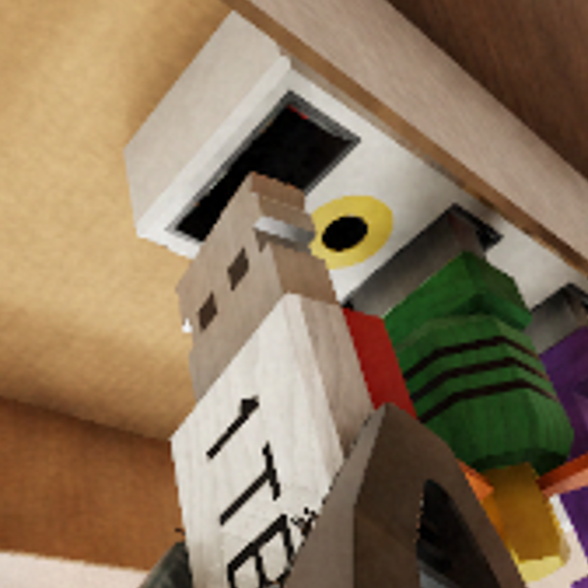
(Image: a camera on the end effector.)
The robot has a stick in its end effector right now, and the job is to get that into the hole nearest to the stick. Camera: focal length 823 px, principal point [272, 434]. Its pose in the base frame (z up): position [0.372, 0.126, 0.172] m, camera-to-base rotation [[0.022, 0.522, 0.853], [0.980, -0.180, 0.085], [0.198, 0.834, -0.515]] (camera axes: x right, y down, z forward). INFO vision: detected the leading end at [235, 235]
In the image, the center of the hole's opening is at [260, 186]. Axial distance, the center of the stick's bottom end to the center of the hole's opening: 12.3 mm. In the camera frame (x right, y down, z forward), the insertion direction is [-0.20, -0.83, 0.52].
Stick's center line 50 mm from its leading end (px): [282, 430]
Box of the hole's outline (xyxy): [175, 101, 351, 256]
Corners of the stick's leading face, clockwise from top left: [248, 167], [301, 185], [223, 294], [174, 281]
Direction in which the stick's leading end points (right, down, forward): [-0.19, -0.83, 0.52]
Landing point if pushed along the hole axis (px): [225, 196]
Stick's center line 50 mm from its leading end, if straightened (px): [283, 431]
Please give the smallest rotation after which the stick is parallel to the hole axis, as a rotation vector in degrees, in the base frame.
[0, 1, 0]
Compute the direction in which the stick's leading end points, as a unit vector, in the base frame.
[0.01, 0.00, -1.00]
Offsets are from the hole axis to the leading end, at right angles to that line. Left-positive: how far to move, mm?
-8.0 mm
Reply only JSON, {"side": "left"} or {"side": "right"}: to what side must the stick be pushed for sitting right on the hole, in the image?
{"side": "right"}
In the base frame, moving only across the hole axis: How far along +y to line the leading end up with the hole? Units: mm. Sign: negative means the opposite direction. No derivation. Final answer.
7.9
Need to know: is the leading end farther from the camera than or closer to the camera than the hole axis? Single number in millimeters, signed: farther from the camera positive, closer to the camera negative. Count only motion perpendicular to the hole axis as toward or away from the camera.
0.1
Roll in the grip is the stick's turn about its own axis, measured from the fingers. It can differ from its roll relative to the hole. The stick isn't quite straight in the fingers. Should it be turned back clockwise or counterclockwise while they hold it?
It should be turned back clockwise, 10.1 degrees.
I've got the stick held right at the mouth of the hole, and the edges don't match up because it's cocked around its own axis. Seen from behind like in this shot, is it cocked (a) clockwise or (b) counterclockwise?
b
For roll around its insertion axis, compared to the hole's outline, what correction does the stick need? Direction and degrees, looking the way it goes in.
Clockwise 10.3°
